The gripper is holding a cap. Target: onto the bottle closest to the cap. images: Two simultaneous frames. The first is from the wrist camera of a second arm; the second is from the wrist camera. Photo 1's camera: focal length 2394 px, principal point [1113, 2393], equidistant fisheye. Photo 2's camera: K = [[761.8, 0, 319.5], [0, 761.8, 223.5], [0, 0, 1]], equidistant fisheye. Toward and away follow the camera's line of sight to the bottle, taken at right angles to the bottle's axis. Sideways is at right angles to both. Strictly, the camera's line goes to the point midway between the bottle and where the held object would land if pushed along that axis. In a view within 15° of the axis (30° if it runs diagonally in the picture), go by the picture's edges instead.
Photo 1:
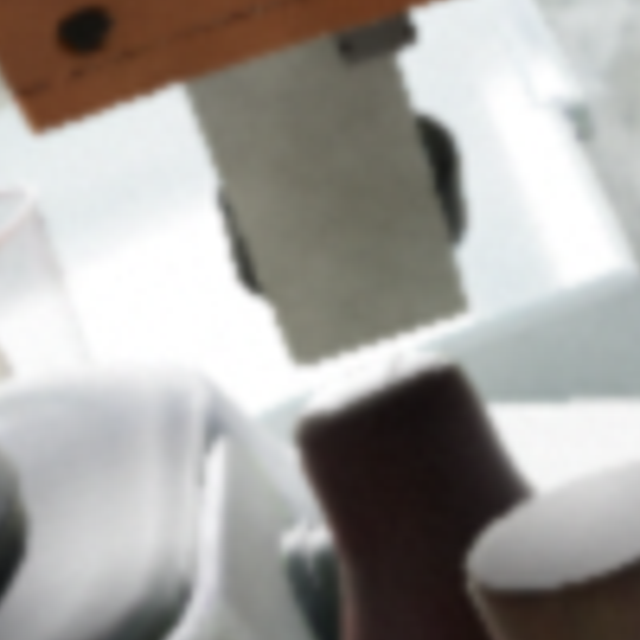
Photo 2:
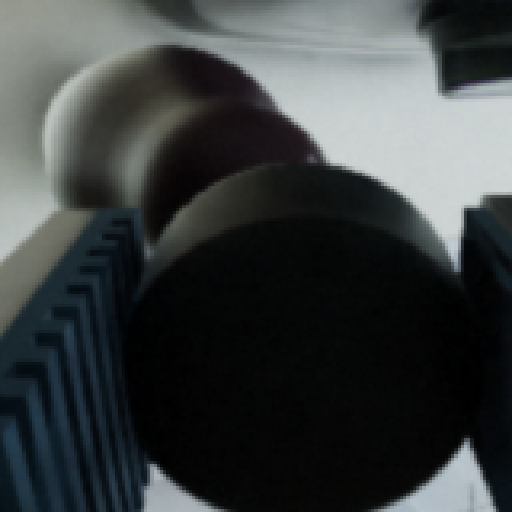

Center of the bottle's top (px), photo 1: [367, 384]
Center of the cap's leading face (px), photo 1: [351, 243]
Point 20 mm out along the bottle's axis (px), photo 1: [314, 274]
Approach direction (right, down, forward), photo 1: [0.18, 0.27, 0.95]
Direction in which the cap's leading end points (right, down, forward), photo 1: [-0.10, 0.02, 0.99]
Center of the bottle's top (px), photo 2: [253, 210]
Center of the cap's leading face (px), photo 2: [299, 310]
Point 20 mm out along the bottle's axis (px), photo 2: [308, 239]
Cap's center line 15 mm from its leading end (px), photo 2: [304, 398]
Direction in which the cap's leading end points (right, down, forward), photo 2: [-0.05, -0.38, 0.92]
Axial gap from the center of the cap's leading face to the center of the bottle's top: 2.31 cm
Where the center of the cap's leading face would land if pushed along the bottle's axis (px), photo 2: [238, 261]
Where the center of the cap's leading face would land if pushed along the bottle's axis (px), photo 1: [411, 371]
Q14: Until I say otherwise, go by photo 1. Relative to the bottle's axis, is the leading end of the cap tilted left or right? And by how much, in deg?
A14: Left, 10°
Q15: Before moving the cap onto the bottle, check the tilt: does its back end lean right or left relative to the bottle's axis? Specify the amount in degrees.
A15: Right, 10°
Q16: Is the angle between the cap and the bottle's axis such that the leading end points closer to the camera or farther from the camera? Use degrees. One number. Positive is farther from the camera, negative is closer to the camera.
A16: 20
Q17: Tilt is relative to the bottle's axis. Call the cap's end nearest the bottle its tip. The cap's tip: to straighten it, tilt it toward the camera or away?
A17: Toward, by 20°.
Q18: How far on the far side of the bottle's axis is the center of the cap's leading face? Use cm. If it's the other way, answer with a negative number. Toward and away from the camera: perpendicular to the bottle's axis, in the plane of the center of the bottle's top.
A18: -0.30
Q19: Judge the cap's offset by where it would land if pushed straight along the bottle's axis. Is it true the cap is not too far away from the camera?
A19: Yes
